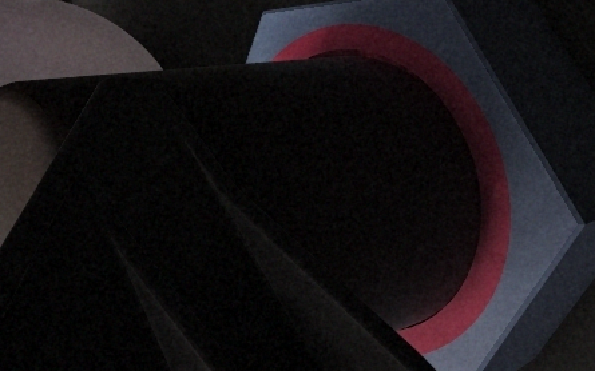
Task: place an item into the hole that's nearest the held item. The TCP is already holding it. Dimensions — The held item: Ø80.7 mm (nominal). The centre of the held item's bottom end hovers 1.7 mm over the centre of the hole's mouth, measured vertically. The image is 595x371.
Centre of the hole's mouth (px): x=345, y=188
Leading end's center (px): x=352, y=190
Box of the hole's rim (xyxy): [250, 49, 480, 331]
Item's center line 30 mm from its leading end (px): x=282, y=205
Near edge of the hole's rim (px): x=472, y=159
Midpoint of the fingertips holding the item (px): x=56, y=195
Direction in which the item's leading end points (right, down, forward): [0.78, -0.05, 0.62]
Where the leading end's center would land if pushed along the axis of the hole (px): x=355, y=189

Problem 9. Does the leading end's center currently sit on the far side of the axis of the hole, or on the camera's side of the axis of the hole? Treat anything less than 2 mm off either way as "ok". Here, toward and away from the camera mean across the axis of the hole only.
Camera's side

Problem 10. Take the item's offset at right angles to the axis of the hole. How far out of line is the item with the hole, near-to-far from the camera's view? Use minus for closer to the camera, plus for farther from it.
-3.8 mm

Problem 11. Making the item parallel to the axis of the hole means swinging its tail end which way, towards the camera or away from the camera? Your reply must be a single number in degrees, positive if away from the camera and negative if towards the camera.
1

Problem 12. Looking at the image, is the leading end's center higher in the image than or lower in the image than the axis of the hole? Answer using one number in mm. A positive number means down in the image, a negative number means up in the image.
0.8

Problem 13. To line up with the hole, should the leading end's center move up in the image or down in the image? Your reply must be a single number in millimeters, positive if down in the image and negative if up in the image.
-0.8
